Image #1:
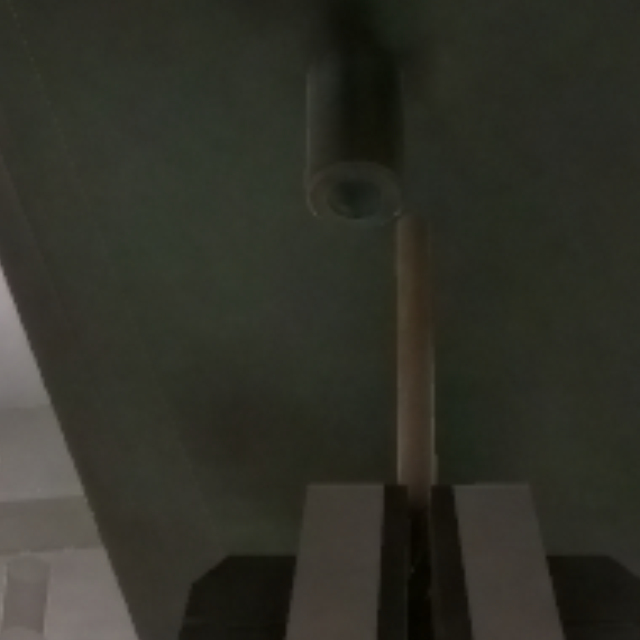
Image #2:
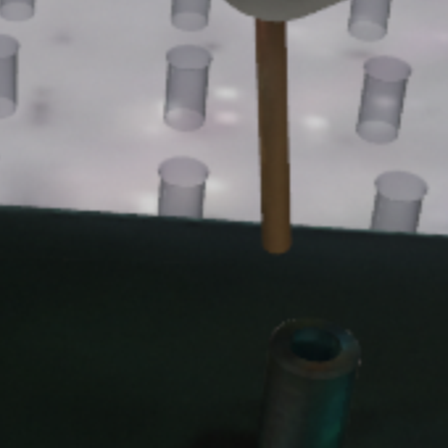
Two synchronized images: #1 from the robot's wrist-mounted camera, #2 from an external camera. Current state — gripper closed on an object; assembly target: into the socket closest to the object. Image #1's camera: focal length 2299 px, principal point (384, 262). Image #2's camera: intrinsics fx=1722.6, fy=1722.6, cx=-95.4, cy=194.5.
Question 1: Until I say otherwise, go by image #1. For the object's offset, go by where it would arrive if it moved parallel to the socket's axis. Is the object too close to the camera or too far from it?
Too close
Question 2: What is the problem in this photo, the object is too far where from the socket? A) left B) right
B
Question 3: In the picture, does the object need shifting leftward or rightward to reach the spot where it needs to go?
It needs shifting leftward.
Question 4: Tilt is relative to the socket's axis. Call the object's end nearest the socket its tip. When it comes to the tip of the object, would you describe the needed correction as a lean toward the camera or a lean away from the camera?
Toward
